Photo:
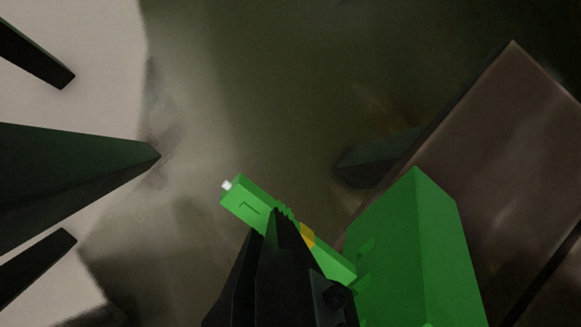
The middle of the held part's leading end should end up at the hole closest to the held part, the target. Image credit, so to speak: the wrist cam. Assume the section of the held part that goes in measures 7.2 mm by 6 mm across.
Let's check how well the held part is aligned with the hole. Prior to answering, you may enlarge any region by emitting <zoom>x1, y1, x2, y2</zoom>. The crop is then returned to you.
<zoom>280, 227, 380, 327</zoom>
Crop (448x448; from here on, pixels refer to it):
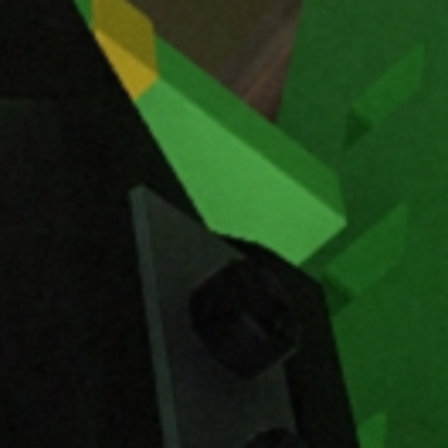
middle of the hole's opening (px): (361, 263)
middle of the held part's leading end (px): (310, 228)
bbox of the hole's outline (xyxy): [313, 195, 409, 333]
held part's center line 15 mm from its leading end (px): (160, 114)
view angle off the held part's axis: 58.7°
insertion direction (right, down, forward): [0.75, 0.66, 0.07]
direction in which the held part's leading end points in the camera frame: [0.74, 0.60, 0.30]
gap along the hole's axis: 3.9 mm
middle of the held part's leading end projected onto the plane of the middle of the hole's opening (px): (349, 262)
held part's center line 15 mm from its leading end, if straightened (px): (155, 94)

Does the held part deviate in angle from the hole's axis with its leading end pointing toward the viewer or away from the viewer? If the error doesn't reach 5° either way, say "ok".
away

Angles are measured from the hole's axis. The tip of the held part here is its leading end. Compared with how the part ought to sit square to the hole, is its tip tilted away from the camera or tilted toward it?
Away from the camera

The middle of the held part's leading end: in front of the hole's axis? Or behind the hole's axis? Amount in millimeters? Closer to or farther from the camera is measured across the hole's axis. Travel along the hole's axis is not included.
behind, 2.1 mm

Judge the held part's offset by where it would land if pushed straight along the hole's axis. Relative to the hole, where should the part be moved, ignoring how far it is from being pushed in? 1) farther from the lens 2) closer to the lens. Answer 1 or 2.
2

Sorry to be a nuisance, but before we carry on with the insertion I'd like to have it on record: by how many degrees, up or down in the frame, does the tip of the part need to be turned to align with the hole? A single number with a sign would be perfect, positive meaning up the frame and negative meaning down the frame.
-3.2°

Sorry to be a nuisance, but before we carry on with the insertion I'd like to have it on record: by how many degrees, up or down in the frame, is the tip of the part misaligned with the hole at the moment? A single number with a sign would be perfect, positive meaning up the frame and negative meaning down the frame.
+3.2°
